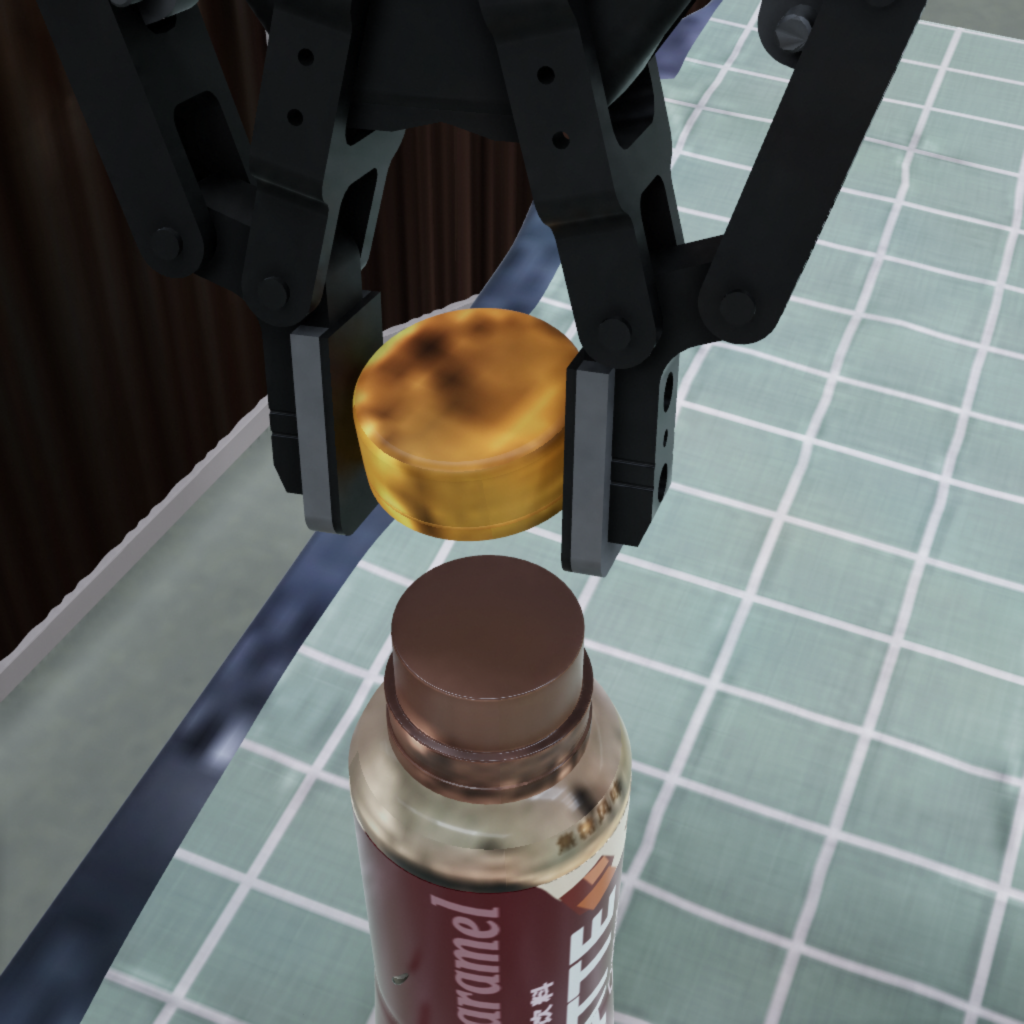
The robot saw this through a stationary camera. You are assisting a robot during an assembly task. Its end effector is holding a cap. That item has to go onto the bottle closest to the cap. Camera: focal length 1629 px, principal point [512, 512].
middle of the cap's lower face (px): [481, 452]
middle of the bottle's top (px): [488, 623]
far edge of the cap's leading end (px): [480, 371]
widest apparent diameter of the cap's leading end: 232 px
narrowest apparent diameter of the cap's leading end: 168 px
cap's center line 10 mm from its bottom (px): [473, 411]
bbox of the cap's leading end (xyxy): [366, 371, 597, 541]
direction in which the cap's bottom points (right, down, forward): [0.11, 0.65, 0.75]
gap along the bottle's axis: 29.5 mm
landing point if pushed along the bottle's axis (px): [481, 571]
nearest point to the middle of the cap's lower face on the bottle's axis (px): [488, 504]
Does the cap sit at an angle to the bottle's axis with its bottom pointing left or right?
right
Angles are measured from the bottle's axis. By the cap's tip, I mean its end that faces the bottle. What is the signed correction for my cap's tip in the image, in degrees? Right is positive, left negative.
-7°
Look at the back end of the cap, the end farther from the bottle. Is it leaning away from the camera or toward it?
Toward it
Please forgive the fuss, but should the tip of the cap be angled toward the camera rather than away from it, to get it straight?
Yes
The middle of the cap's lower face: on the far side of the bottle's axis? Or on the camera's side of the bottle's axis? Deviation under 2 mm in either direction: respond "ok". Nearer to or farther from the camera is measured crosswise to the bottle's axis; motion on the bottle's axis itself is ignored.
far side
